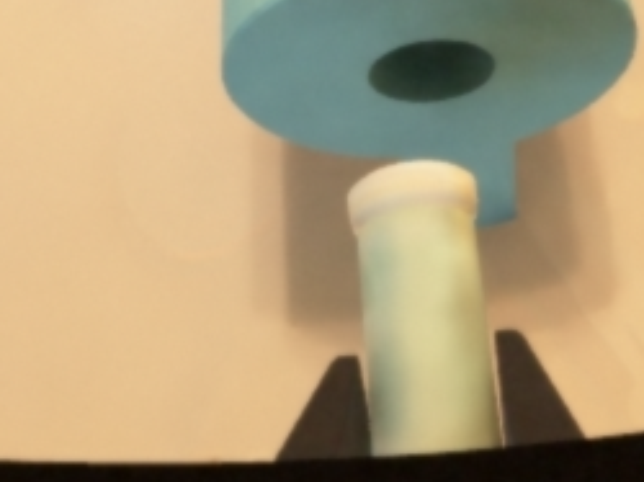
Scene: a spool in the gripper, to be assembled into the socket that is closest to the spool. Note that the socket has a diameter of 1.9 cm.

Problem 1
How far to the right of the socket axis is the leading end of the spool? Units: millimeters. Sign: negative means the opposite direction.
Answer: -5
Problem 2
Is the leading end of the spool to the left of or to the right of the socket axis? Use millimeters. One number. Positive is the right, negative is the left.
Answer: -5
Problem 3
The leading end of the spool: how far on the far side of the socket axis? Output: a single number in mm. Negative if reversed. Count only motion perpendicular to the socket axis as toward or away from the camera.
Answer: +2
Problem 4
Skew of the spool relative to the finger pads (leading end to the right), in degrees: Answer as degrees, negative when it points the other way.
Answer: -2
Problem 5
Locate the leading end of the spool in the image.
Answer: [411, 185]
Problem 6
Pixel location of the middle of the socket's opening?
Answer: [431, 72]
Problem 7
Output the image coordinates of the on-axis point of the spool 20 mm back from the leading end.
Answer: [424, 325]
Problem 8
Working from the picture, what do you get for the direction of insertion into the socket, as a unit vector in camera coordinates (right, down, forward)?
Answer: [-0.09, -0.84, 0.53]
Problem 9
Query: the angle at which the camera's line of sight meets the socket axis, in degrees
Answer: 61 degrees
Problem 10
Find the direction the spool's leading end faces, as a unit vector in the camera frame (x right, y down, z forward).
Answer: [-0.10, -0.84, 0.54]
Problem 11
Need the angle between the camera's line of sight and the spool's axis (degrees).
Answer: 67 degrees
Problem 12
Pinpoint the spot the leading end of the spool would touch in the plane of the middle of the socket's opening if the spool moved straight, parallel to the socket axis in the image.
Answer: [401, 82]
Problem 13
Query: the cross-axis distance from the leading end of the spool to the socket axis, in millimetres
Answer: 5 mm
